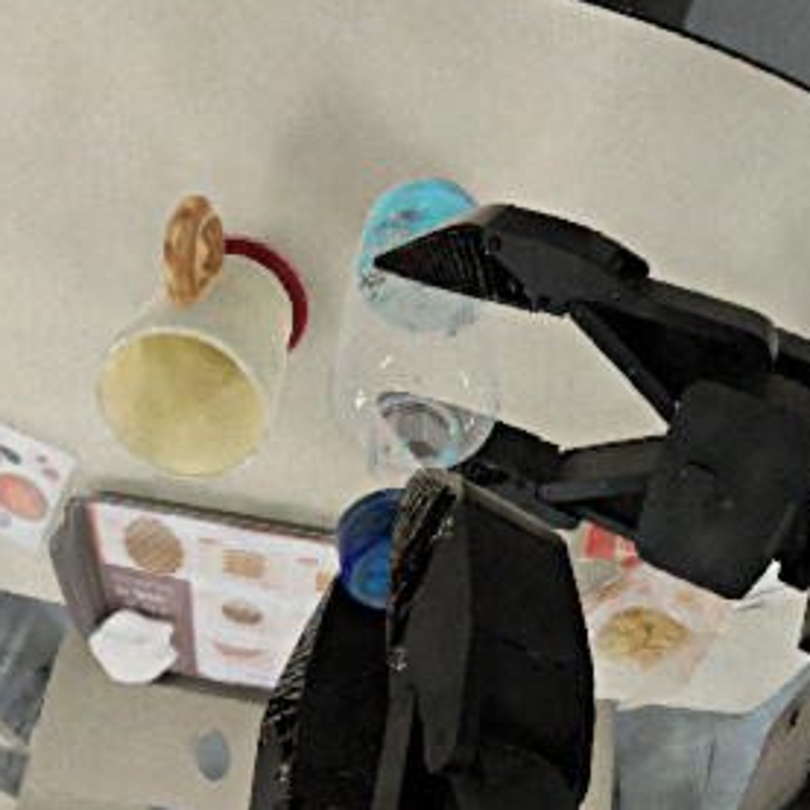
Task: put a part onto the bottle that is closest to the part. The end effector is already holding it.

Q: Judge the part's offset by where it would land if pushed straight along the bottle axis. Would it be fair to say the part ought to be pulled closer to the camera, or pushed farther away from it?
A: pushed

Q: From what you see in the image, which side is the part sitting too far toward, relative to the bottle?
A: The left

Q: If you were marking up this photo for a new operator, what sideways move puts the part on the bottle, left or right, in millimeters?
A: Right, 3 mm

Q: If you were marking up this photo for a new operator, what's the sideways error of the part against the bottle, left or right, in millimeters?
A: Left, 3 mm

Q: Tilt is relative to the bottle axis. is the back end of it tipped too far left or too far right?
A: right

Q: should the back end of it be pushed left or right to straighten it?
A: left
